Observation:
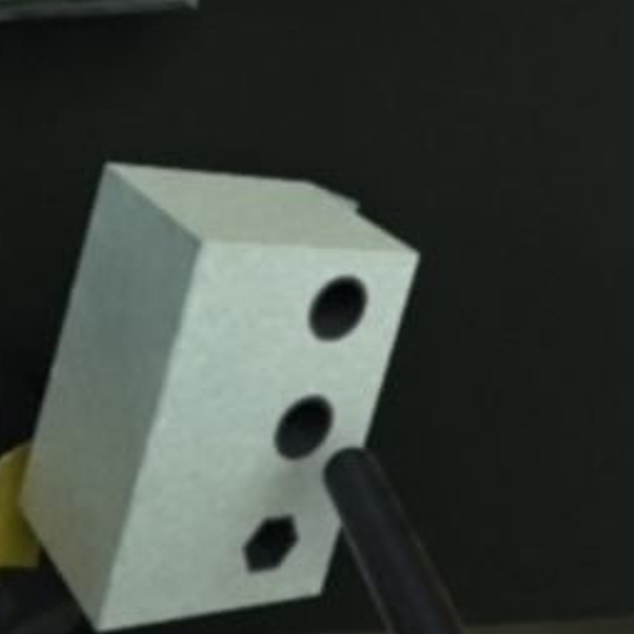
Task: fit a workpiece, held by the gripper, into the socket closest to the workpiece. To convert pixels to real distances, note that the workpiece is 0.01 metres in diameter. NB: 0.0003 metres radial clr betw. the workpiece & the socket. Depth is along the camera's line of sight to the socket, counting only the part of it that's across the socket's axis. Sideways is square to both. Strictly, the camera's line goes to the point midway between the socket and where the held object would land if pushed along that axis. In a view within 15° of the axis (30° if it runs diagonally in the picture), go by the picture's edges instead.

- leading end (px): (344, 462)
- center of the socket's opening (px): (304, 427)
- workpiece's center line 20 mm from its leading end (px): (385, 545)
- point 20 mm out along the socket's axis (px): (367, 487)
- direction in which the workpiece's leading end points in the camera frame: [-0.34, -0.36, 0.87]
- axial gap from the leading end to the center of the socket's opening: 11 mm
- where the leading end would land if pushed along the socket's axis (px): (312, 431)
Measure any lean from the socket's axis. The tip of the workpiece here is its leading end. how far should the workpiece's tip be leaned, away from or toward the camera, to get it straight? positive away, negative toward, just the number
-5°
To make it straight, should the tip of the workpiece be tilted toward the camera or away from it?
The tip should be tilted 5° toward the camera.
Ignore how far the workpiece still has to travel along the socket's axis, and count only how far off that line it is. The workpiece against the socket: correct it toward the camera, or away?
toward the camera
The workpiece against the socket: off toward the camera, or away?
away
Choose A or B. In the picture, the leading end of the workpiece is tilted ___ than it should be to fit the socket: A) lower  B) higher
B
